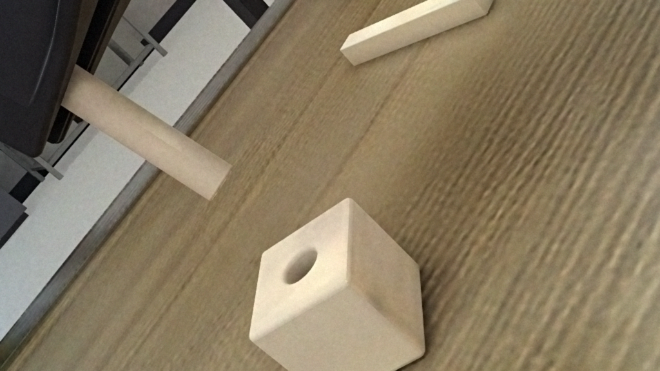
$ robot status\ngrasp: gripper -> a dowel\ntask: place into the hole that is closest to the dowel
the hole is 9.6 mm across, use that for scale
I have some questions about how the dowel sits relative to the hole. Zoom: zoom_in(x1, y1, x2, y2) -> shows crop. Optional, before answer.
zoom_in(70, 40, 360, 330)
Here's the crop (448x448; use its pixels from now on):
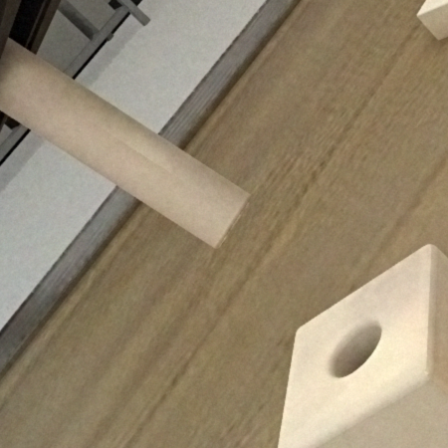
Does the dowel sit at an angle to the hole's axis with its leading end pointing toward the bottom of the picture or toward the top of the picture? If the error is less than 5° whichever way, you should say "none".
Up
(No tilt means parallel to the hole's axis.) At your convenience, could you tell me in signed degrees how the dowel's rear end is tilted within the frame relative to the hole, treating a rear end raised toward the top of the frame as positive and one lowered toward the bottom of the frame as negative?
-9°
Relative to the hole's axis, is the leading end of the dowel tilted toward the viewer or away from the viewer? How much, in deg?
21° toward
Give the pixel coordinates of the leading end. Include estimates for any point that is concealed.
[235, 223]
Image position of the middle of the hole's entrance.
[353, 347]
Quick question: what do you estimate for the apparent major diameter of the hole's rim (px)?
69
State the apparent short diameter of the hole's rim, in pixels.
32
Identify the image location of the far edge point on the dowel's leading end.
[236, 222]
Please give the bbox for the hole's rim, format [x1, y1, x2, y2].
[327, 319, 379, 375]
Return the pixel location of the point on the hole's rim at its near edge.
[365, 358]
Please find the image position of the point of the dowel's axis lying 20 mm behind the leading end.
[111, 142]
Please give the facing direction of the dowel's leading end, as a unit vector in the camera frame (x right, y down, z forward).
[0.83, 0.55, 0.09]
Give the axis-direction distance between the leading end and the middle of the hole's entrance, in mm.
27
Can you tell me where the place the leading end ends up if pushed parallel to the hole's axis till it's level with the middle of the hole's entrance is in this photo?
[362, 338]
